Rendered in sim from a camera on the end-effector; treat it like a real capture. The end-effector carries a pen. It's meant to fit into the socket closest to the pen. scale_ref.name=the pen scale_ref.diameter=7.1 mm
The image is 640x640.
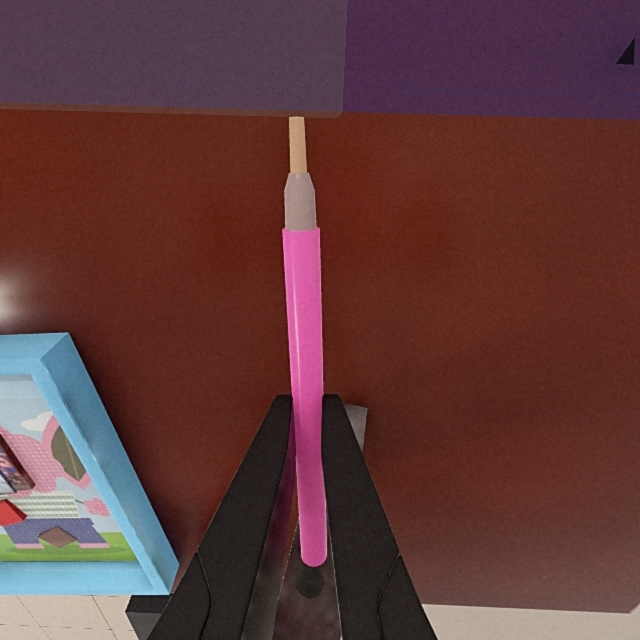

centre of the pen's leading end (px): [314, 554]
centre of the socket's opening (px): [309, 581]
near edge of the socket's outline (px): [305, 597]
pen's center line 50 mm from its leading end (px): [308, 401]
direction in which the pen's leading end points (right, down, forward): [0.02, 0.93, 0.37]
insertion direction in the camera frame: [-0.14, 0.85, 0.52]
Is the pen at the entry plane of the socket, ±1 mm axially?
no
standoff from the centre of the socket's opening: 9.5 mm
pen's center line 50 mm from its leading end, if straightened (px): [345, 428]
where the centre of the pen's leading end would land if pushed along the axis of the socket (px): [309, 571]
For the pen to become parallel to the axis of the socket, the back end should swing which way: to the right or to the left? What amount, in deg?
right, 11°
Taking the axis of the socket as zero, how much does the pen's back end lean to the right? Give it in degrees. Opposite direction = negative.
-11
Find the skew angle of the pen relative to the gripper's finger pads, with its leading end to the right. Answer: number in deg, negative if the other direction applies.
0
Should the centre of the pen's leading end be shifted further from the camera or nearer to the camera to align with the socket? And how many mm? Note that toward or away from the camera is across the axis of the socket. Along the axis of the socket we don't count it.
nearer, 2.6 mm
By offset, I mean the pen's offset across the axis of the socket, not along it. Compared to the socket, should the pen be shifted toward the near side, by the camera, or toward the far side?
Toward the near side, 2.6 mm.
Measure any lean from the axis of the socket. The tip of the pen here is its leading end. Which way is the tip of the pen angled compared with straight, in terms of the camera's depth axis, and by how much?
Toward the camera, 7°
